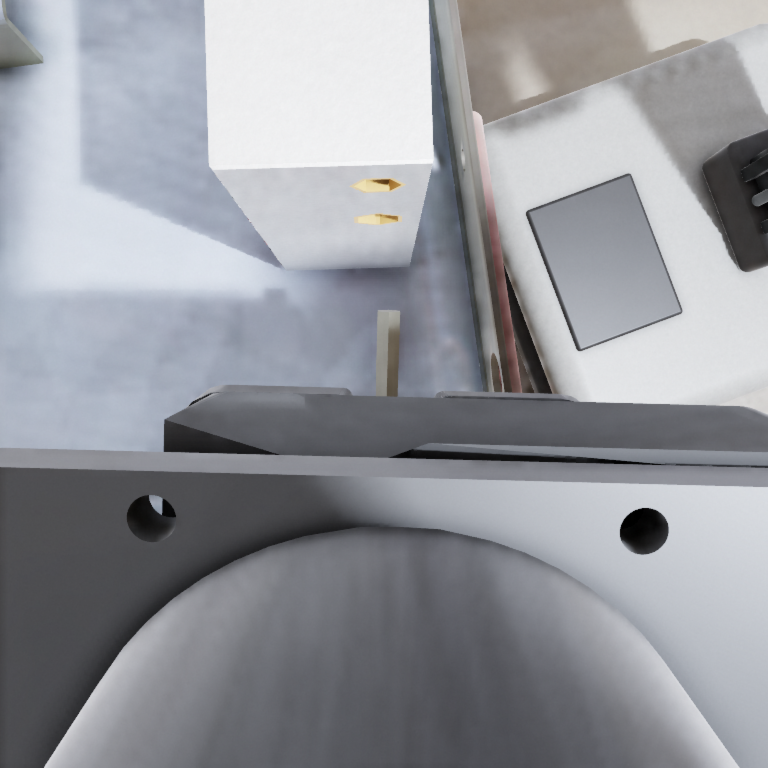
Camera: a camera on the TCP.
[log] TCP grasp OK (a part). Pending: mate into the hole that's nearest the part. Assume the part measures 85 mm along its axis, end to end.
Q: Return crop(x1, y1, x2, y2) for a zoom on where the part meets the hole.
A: crop(240, 150, 500, 410)
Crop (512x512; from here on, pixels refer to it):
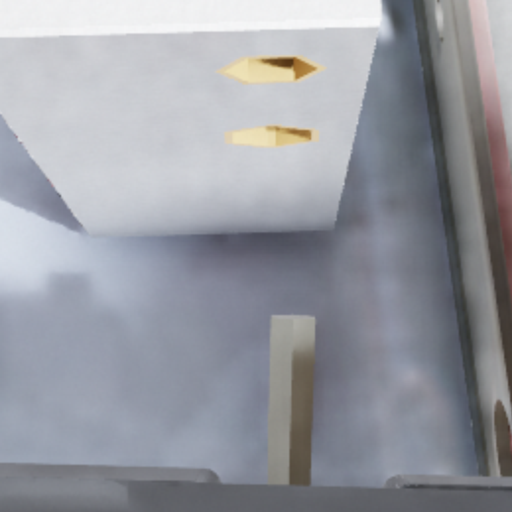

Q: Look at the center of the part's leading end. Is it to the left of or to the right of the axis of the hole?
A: Right

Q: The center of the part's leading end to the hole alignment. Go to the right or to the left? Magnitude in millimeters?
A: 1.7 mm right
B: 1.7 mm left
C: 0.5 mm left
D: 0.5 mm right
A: B

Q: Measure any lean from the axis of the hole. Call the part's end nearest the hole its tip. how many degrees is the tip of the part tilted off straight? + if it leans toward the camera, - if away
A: +11.9°

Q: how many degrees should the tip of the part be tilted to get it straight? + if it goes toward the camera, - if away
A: -11.9°

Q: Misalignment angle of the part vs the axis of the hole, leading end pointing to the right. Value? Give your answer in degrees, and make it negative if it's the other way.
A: 4.2

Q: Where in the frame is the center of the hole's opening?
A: [271, 136]

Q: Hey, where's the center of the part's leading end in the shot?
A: [293, 316]

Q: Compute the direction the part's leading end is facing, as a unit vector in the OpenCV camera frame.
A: [0.04, -0.98, -0.19]

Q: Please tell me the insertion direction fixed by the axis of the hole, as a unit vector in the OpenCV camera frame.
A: [-0.03, -1.00, 0.02]

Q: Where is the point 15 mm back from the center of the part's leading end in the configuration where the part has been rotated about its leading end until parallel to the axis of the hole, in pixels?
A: [297, 458]

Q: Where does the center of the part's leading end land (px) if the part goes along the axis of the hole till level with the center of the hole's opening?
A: [287, 140]
